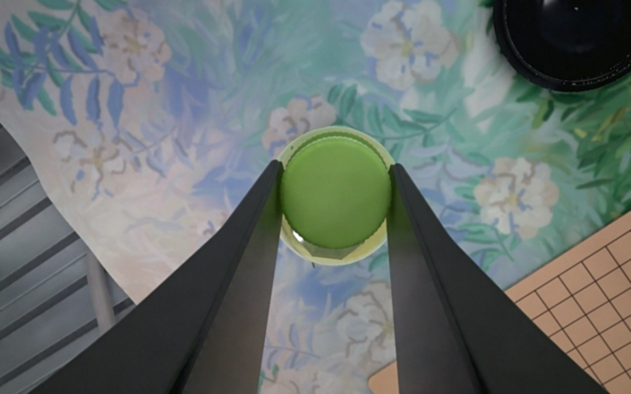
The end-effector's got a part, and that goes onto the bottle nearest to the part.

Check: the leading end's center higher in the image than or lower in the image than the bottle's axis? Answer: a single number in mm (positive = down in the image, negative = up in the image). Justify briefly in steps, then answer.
Leading end at (335, 185), bottle at (330, 223)
Gap along the axis ≈ 11.5 mm
Pushed straight on, it lands at (336, 180)
Its miss has a component of 42.9 px up in the image
Scale that way ≈ 2.89 px/mm
Offset = 42.9 / 2.89 = 14.8 mm
So: -14.8
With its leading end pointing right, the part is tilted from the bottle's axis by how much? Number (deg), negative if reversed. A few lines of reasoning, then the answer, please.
Leading end at (335, 185)
10 mm back along its center line: (335, 191)
If it were straight, that would be at (335, 190)
The difference has a component of 0.4 px right
At about 3.53 px/mm, that's 0.4 / 3.53 = 0.1 mm
Its rear end leans asin(0.1 / 10) = 1° that way, so its leading end points left
So: -1
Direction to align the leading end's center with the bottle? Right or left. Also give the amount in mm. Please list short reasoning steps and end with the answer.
Leading end at (335, 185), bottle at (330, 223)
Gap along the axis ≈ 11.5 mm
Pushed straight on, it lands at (336, 180)
Its miss has a component of 4.8 px right
Scale that way ≈ 2.94 px/mm
Offset = 4.8 / 2.94 = 1.6 mm
So: left, 1.6 mm
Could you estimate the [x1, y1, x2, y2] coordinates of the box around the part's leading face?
[282, 131, 388, 237]
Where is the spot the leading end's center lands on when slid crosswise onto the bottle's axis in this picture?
(330, 232)
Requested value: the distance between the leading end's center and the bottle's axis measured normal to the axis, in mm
15.0 mm
